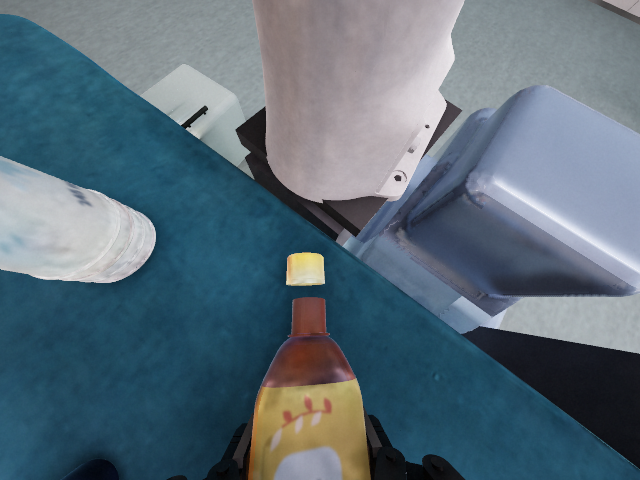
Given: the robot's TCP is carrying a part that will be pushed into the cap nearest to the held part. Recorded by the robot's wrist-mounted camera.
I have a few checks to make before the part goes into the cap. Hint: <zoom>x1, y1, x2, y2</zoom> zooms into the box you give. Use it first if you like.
<zoom>210, 260, 400, 450</zoom>
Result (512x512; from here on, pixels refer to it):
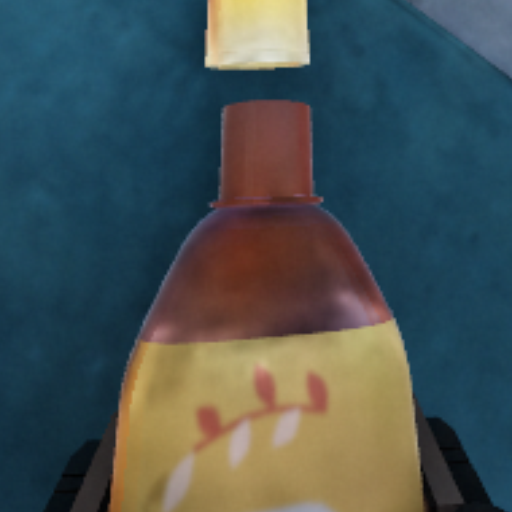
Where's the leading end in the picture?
[266, 108]
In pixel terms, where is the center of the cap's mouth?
[258, 65]
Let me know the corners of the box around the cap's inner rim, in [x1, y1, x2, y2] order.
[214, 62, 301, 68]
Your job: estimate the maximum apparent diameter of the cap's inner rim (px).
87 px
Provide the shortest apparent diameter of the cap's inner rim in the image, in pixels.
5 px
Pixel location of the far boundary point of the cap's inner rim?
[258, 67]
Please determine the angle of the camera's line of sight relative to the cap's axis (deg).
87°
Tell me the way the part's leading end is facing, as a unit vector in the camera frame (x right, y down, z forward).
[-0.04, -0.89, 0.45]
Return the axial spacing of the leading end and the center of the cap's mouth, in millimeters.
12.3 mm
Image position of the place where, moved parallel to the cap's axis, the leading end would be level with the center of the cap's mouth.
[265, 64]
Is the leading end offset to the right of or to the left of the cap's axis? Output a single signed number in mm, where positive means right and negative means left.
2.3
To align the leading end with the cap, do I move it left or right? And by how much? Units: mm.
Left, 2.3 mm
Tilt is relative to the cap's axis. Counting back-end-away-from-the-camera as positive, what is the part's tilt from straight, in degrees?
-11 degrees
